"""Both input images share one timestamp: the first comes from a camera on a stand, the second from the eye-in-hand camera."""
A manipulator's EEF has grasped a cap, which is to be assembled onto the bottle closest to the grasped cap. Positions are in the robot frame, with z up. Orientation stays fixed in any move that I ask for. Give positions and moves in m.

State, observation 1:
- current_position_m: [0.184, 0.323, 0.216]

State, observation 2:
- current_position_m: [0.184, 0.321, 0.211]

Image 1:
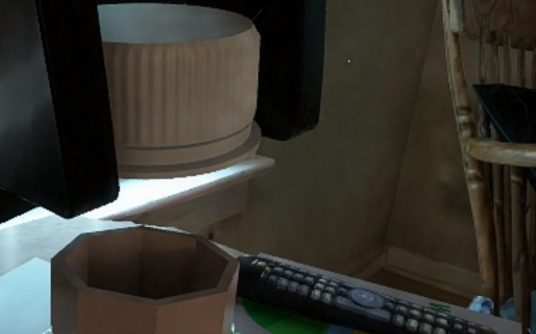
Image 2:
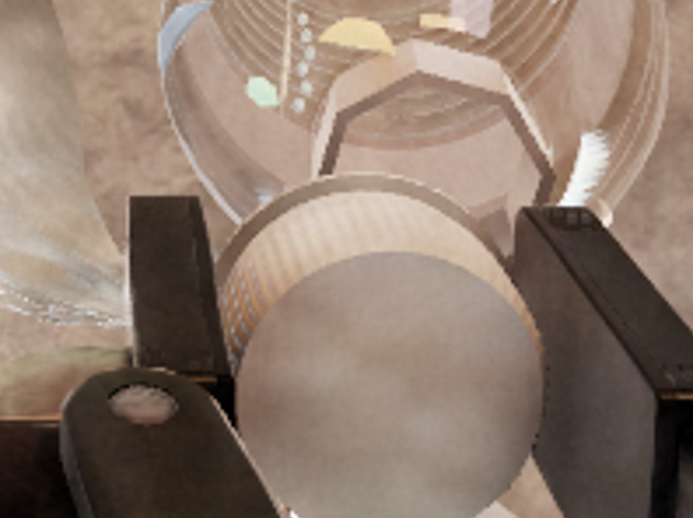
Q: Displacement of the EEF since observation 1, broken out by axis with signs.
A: [0.000, -0.002, -0.005]

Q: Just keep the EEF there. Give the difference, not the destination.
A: [0.000, 0.000, 0.000]
